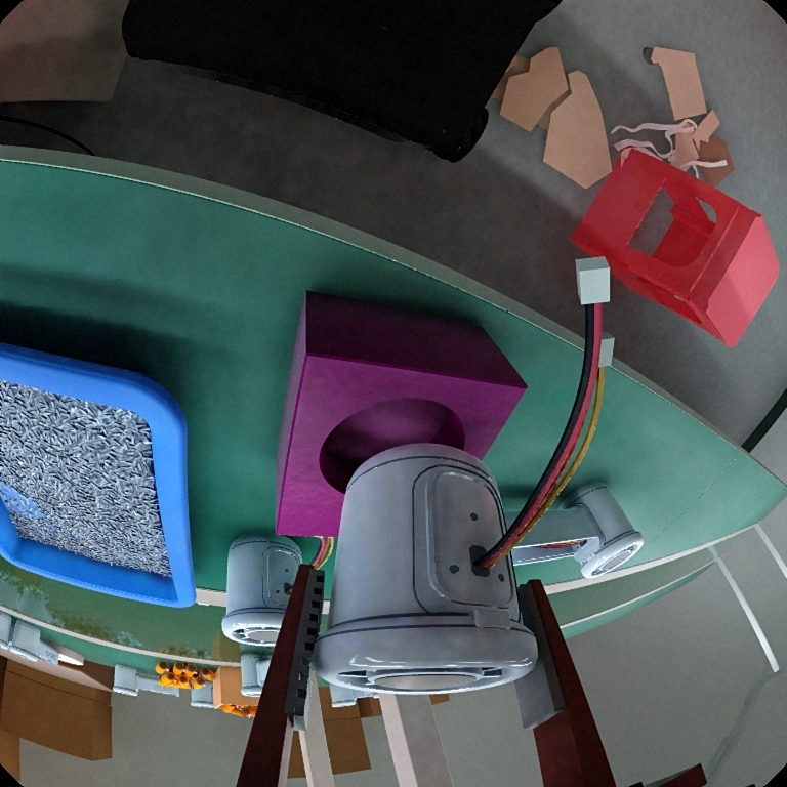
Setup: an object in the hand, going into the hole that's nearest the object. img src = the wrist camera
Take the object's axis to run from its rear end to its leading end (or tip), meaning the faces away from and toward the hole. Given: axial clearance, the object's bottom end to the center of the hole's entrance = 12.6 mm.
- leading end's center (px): (421, 490)
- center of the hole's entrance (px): (394, 456)
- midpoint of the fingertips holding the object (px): (420, 598)
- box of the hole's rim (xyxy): [319, 397, 464, 500]
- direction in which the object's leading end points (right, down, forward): [0.03, -0.60, 0.80]
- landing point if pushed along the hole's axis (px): (413, 462)

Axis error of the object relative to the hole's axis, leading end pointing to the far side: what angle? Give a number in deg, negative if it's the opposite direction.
+4.9

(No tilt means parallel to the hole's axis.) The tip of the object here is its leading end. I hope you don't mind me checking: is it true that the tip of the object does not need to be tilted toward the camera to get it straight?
No

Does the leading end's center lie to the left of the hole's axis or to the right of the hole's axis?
right

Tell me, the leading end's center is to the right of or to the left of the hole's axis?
right

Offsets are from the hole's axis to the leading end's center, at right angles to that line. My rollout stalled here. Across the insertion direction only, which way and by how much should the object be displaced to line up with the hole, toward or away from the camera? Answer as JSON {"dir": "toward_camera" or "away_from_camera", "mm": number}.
{"dir": "toward_camera", "mm": 6.4}

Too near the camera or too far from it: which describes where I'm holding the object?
Too far from it.

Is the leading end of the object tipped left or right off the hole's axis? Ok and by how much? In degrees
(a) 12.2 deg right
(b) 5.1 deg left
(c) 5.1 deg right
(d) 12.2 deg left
a

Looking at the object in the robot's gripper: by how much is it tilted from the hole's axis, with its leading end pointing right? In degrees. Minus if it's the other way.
+12.2
